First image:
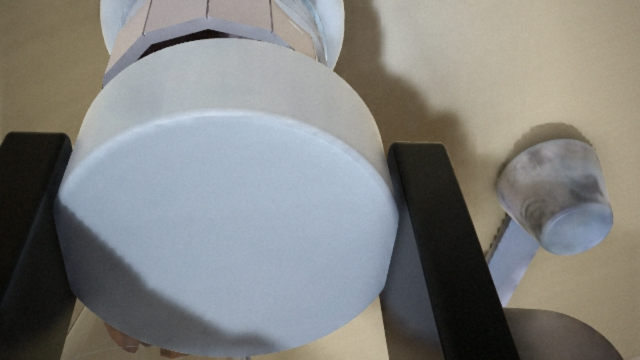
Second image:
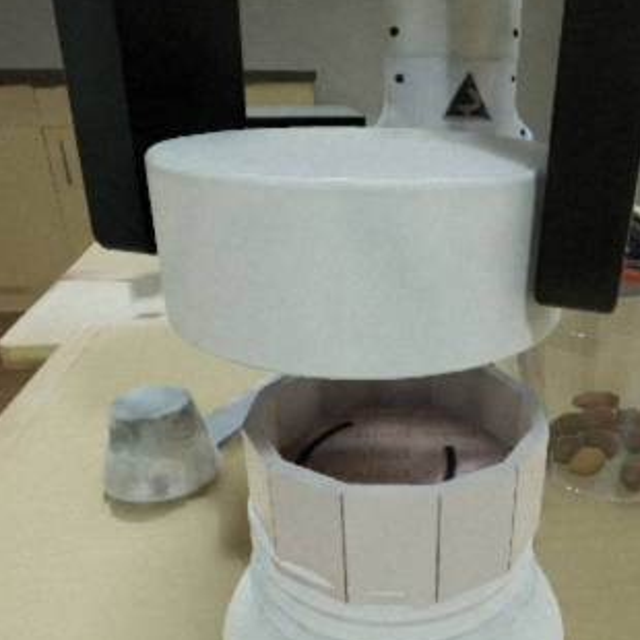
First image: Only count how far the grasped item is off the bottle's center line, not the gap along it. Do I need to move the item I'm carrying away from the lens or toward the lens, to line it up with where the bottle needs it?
I need to move it away from the lens.
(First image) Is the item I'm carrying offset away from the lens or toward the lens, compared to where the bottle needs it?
It's offset toward the lens.
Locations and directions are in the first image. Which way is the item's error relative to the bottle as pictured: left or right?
Right
